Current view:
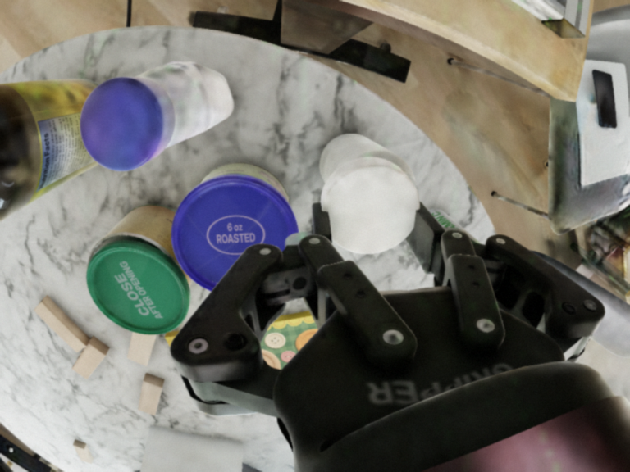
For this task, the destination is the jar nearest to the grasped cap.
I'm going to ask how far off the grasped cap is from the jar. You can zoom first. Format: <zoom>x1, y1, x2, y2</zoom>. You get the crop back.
<zoom>230, 90, 450, 310</zoom>
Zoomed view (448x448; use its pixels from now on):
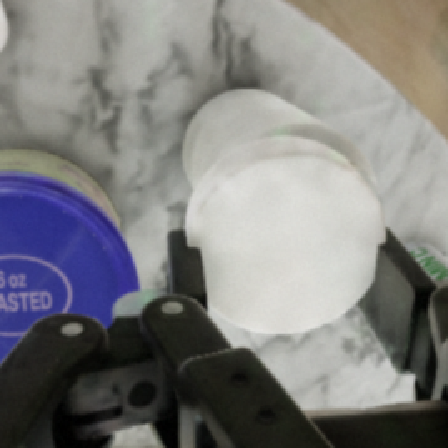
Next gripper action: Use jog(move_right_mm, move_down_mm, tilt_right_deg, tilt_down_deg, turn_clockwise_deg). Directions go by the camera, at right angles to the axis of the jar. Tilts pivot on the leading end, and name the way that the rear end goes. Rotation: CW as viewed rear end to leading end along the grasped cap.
jog(14.4, 5.3, 4, -4, 0)
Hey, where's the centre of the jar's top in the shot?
x=317, y=228
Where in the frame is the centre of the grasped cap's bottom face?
x=279, y=226
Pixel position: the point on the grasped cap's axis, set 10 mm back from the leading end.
x=287, y=243
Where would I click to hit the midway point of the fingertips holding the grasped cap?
x=275, y=258
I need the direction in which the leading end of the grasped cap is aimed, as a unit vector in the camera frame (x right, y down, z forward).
[-0.04, -0.48, 0.87]
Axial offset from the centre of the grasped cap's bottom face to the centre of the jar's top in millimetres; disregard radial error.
12.8 mm
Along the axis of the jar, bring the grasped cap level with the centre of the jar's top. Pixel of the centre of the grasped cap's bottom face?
x=267, y=210
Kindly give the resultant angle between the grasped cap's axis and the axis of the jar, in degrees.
6 degrees
